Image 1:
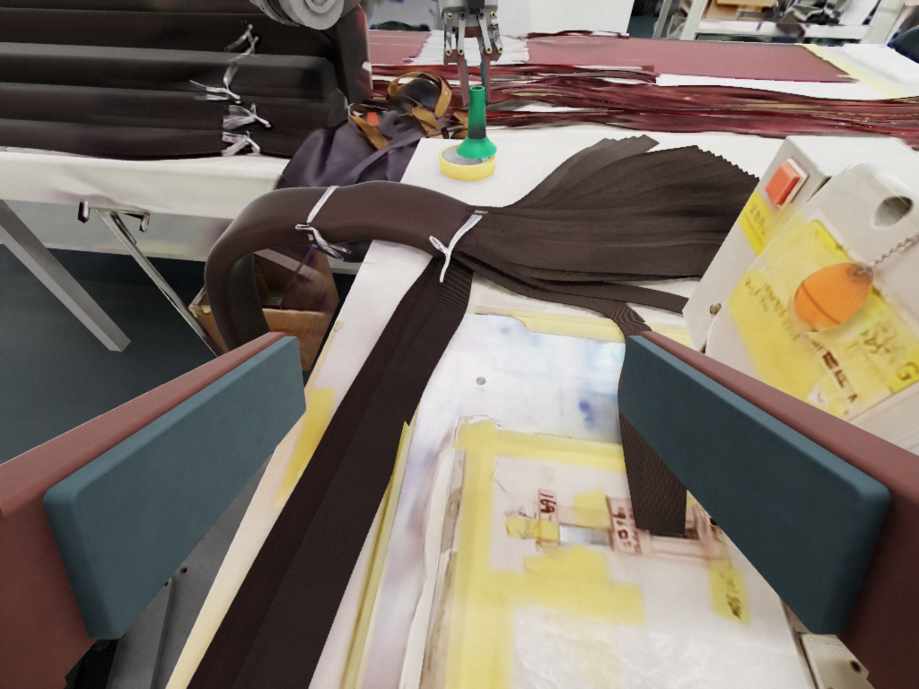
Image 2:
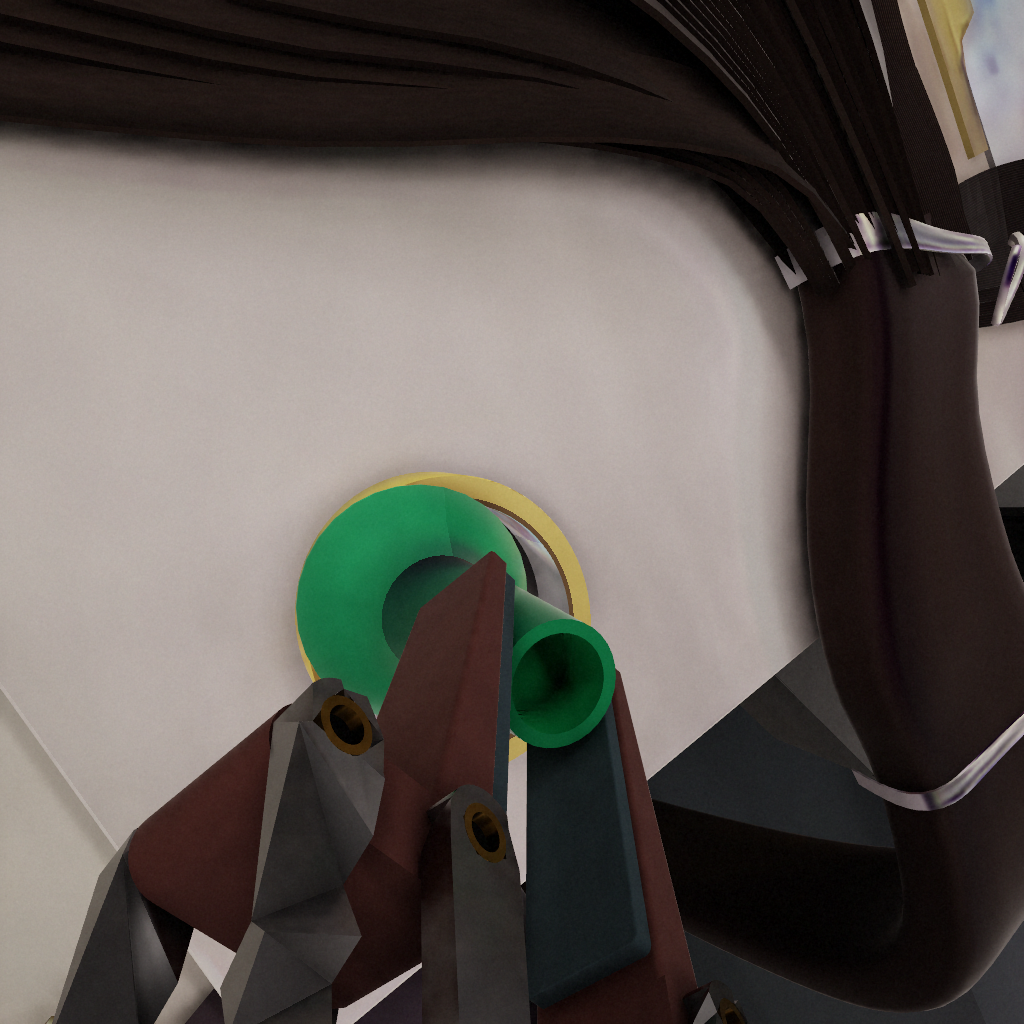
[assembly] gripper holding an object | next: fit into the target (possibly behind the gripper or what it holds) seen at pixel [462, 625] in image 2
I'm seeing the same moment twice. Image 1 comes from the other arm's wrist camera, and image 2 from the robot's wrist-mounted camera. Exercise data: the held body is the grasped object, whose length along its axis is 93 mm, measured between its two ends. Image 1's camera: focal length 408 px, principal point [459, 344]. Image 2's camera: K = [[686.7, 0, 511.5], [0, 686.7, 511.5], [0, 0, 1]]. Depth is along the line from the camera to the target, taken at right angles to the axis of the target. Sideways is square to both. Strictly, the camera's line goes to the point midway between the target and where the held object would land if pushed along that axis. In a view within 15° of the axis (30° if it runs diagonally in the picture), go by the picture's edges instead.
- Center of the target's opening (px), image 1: [466, 154]
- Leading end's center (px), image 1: [476, 150]
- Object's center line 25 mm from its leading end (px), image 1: [476, 134]
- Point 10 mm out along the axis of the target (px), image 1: [466, 148]
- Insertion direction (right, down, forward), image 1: [0.00, 0.66, 0.75]
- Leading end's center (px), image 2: [417, 600]
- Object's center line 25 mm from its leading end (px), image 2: [441, 616]
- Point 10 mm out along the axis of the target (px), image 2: [473, 630]
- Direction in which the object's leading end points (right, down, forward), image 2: [-0.39, -0.05, 0.92]
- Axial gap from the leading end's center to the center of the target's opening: 4.4 mm
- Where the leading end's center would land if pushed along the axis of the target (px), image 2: [413, 598]
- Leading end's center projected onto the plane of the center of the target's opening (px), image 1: [476, 152]

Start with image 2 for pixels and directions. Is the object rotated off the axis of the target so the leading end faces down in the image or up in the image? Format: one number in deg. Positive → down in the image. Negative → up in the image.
-3

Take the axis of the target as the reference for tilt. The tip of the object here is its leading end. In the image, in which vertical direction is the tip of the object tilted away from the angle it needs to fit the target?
Up

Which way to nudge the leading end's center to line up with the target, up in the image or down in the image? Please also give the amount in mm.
1.1 mm down

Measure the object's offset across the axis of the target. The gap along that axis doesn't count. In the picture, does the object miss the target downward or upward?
It misses upward in the picture.

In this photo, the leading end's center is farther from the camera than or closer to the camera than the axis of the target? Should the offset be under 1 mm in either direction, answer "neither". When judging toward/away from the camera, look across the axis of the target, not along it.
Closer

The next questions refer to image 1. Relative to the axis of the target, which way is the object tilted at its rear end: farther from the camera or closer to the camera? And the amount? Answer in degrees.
2 degrees farther

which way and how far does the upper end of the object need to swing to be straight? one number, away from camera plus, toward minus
-2°
